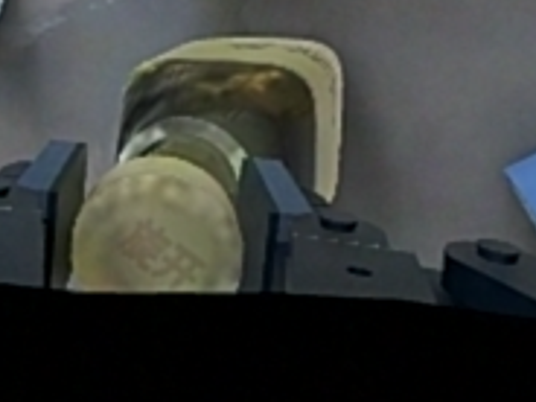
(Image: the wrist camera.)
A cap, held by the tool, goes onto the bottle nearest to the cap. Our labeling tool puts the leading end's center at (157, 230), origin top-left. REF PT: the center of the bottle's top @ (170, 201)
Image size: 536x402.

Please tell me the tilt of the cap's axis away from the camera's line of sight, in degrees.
19°
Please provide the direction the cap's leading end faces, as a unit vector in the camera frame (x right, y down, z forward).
[0.06, -0.12, 0.99]
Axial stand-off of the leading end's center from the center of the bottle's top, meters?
0.032 m
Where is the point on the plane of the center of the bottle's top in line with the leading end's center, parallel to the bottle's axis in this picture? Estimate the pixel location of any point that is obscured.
(196, 191)
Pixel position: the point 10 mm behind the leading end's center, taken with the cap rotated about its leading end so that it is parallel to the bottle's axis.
(141, 246)
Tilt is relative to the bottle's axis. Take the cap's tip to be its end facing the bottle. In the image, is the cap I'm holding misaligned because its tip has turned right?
No
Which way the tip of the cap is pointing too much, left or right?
It points too much to the left.
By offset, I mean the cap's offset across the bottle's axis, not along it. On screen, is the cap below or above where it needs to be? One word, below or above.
above
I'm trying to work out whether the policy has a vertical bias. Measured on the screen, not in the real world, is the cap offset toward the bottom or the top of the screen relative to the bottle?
Top
